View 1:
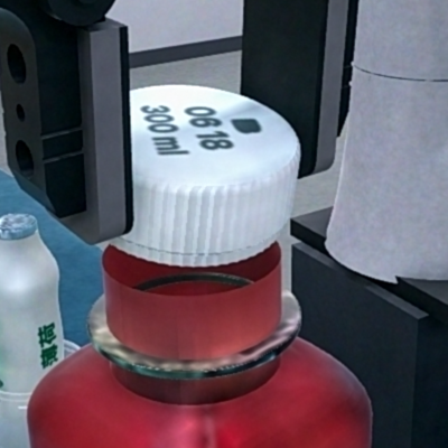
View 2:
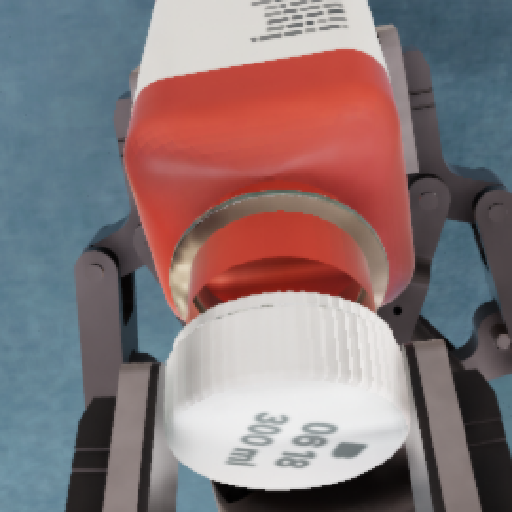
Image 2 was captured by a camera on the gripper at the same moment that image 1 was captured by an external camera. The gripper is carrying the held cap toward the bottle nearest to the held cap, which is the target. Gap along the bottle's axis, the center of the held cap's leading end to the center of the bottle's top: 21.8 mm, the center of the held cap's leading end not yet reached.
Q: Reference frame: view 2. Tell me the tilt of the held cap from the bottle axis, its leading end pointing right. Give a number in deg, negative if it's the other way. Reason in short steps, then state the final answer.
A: Leading end at (283, 355)
10 mm back along its center line: (286, 405)
If it were straight, that would be at (285, 398)
The difference has a component of 0.4 px right
At about 6.01 px/mm, that's 0.4 / 6.01 = 0.1 mm
Its back end leans asin(0.1 / 10) = 1° that way, so its leading end points left
Answer: -1
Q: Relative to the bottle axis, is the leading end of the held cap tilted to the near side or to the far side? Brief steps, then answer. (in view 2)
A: If it were straight, the held cap would be seen about 46° from end-on
It's seen about 58° from end-on
Its back end leans 58 - 46 = 12° to the far side, so its leading end points to the near side
Answer: Near side
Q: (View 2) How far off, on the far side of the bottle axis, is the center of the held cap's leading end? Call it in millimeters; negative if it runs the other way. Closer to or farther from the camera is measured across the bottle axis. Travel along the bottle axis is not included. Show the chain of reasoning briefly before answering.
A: View 2: leading end at (283, 355), bottle at (279, 283)
View 1: leading end at (185, 208), bottle at (194, 311)
Let g be the gap along the axis, d the offset away from view 2's camera, and s the offset to the right in view 2
s ≈ 0.2 mm
In view 2 it looks 12.7 mm out along the axis: 0.66 g + 0.75 d = 12.7
In view 1 it looks 19.9 mm out along the axis: 0.87 g - 0.41 d + 0.26 s = 19.9
Solving: g = 21.8 mm, d = -2.2 mm
Answer: -2.2
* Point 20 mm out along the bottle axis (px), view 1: (190, 220)
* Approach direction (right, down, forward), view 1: [0.03, 0.94, 0.35]
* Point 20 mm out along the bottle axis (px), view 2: (282, 357)
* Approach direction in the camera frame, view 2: [-0.02, -0.49, 0.87]
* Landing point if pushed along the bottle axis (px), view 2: (279, 275)
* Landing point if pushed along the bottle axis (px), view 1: (189, 307)
